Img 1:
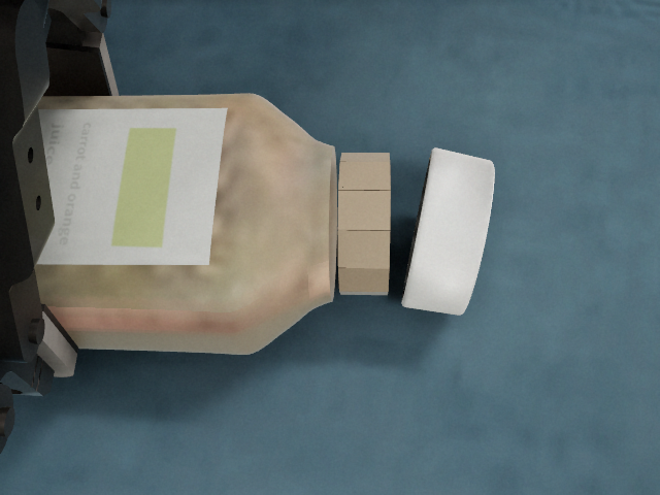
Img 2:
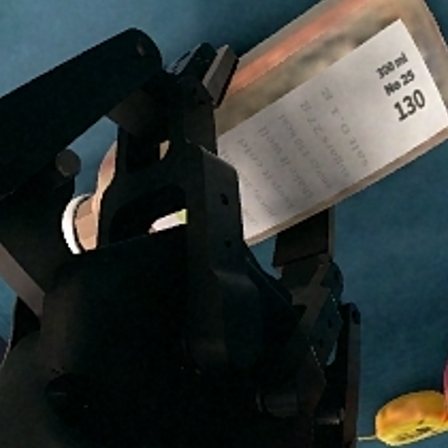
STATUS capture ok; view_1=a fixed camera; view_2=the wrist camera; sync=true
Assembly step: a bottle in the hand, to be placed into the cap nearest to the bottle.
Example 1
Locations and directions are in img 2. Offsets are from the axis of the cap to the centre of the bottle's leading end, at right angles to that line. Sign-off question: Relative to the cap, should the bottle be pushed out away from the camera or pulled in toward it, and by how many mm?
Out away from the camera, 6.2 mm
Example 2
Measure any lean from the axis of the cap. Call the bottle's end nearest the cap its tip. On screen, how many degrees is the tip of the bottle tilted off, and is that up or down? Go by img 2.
10°, down
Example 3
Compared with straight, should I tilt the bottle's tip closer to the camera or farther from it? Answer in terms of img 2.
Closer to the camera.
